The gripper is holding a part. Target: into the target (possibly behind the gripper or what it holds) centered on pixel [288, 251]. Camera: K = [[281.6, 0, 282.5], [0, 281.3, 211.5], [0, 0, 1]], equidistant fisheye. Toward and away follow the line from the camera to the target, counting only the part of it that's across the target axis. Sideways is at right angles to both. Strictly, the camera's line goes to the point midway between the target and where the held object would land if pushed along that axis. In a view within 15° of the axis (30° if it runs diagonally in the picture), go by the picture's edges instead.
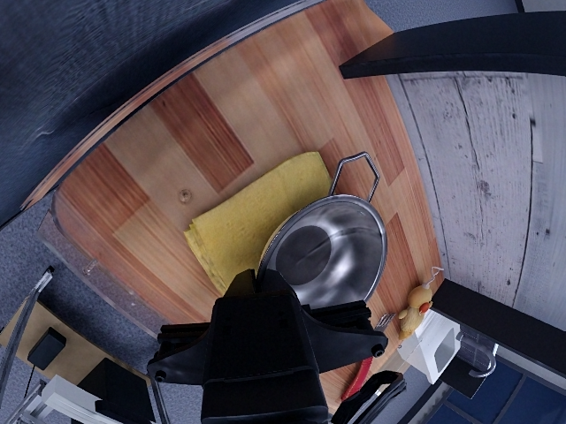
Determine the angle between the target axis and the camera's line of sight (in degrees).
38.8

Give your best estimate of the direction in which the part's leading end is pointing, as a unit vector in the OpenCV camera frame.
[-0.46, -0.27, 0.84]

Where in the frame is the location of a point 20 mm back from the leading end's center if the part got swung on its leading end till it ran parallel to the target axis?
[322, 267]

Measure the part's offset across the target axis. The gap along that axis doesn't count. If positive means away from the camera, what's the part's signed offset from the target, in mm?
+9.5 mm

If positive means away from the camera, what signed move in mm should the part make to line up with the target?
-9.5 mm

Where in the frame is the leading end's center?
[304, 256]

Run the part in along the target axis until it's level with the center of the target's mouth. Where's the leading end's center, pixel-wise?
[299, 253]

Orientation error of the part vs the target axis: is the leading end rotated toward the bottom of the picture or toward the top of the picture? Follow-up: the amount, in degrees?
3.4° up

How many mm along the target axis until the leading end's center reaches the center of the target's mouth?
5.5 mm
